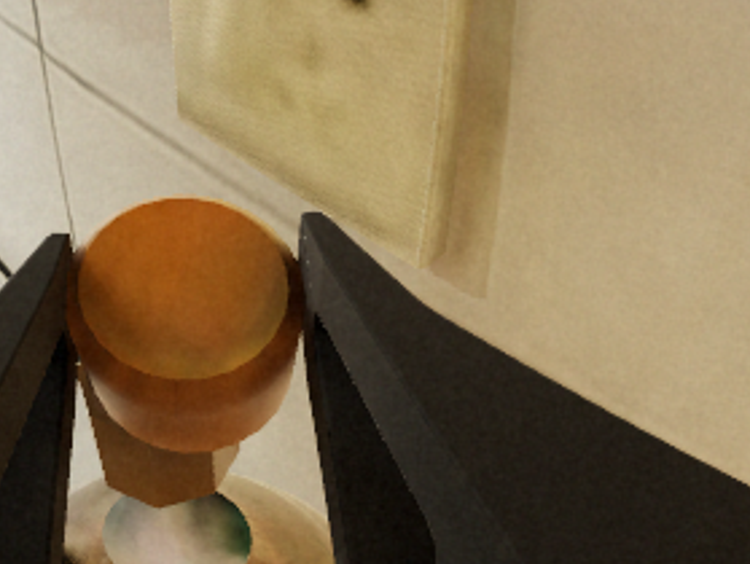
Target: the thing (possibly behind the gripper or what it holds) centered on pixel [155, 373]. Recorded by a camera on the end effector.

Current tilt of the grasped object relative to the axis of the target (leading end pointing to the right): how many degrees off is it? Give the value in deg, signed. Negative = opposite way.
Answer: -2
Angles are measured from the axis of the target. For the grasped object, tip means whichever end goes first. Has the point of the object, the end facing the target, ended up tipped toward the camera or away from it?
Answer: Away from it
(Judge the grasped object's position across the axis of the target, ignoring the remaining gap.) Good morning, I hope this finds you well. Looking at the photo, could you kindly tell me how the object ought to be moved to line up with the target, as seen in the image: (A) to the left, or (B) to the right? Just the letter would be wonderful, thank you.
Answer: A
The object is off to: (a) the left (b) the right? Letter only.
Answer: b
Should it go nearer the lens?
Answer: No
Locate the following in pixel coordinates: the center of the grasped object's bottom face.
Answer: (191, 358)
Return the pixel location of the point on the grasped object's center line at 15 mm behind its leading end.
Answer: (192, 323)
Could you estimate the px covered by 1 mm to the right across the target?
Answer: 5.8
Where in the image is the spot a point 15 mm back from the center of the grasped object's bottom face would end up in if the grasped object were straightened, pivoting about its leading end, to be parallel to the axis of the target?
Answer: (186, 299)
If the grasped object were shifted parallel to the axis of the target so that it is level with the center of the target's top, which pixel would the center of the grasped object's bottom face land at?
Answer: (193, 383)
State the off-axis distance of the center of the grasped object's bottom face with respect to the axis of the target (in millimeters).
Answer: 7 mm
